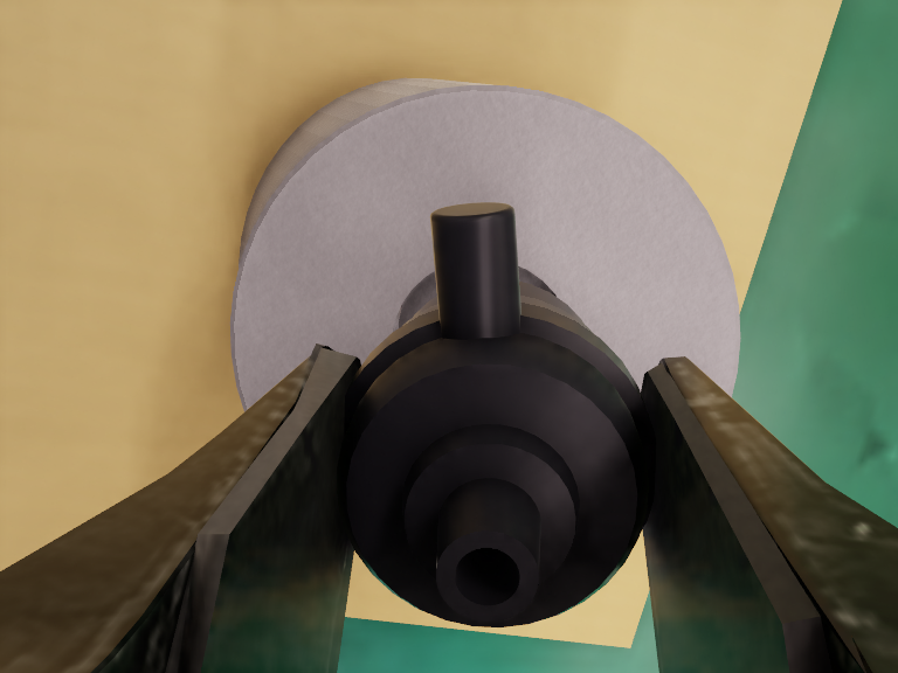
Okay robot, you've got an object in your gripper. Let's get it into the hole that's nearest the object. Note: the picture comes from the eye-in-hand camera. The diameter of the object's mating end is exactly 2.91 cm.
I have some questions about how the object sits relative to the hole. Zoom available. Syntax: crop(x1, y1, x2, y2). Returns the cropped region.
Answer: crop(310, 100, 850, 640)
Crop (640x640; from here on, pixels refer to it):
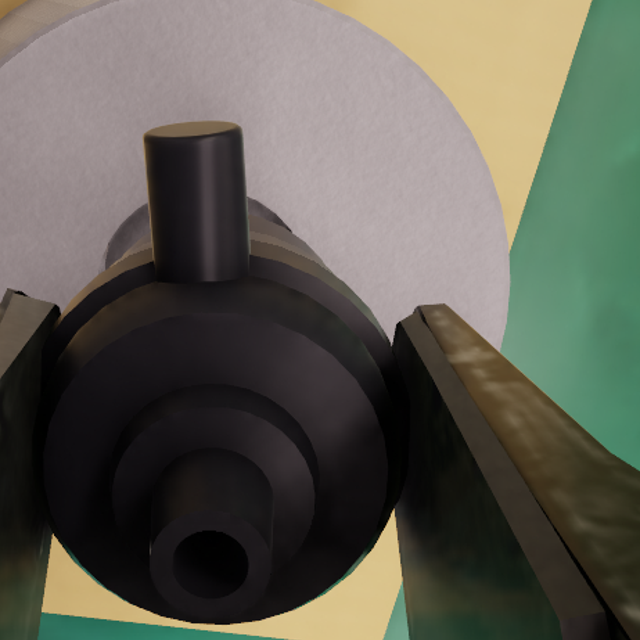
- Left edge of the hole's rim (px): (96, 291)
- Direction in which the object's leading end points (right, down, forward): [0.06, -0.30, 0.95]
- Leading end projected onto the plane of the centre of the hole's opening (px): (222, 268)
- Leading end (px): (220, 332)
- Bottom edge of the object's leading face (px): (219, 447)
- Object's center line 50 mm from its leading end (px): (210, 562)
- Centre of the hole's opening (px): (203, 293)
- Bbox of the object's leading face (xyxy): [96, 211, 346, 446]
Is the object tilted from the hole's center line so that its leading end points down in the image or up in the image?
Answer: Up
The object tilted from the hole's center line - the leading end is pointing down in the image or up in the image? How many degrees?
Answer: Up, 4°
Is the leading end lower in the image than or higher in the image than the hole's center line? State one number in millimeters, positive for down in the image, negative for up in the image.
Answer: -4
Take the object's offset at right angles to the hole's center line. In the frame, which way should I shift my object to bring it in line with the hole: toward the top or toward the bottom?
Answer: bottom
